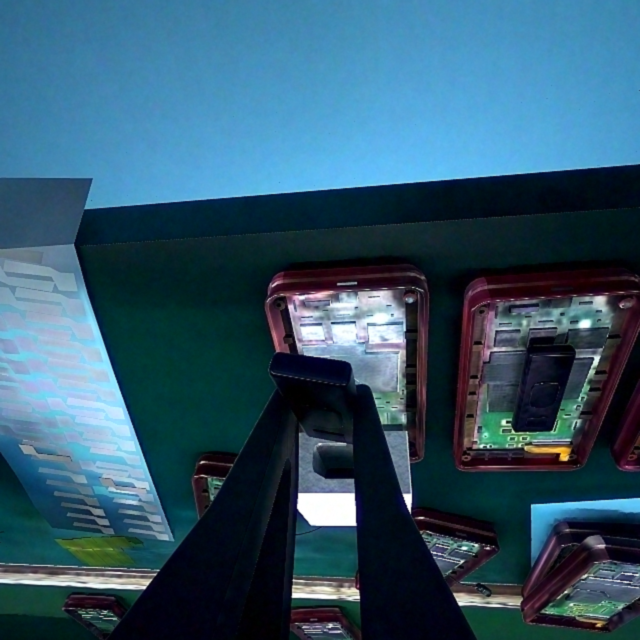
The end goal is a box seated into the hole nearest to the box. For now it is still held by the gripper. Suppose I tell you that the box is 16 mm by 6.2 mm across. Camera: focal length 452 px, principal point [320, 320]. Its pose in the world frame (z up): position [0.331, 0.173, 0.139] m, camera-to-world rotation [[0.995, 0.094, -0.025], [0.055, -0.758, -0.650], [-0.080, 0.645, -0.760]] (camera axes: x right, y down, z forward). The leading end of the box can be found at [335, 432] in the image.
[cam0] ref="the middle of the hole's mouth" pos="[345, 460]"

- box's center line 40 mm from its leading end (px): [313, 378]
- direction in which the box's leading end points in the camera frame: [0.14, 0.48, 0.86]
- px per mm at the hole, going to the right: 3.2
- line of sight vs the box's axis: 16 degrees
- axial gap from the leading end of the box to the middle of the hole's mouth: 24 mm
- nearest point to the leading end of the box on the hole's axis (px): [336, 433]
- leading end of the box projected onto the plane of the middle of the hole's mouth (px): [344, 459]
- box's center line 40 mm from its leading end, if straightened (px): [311, 360]
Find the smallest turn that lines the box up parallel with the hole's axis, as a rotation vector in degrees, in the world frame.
[-5, -1, 1]
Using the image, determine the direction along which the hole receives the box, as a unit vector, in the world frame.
[0.18, -0.95, -0.26]
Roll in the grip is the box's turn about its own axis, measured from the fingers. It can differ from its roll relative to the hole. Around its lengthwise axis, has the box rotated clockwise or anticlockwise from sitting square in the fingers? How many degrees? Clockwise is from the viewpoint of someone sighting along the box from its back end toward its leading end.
clockwise, 11 degrees
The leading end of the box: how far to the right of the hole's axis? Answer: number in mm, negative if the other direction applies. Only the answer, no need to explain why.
0
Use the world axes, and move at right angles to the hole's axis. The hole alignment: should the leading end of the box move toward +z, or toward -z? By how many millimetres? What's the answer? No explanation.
0 mm
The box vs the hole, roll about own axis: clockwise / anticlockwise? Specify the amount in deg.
clockwise, 11 degrees
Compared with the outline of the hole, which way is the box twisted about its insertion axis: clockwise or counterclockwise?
It's twisted clockwise.
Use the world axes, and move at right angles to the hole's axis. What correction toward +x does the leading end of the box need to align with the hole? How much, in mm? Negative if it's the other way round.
0
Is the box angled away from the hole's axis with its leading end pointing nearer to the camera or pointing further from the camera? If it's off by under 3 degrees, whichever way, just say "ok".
further
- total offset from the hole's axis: 1 mm
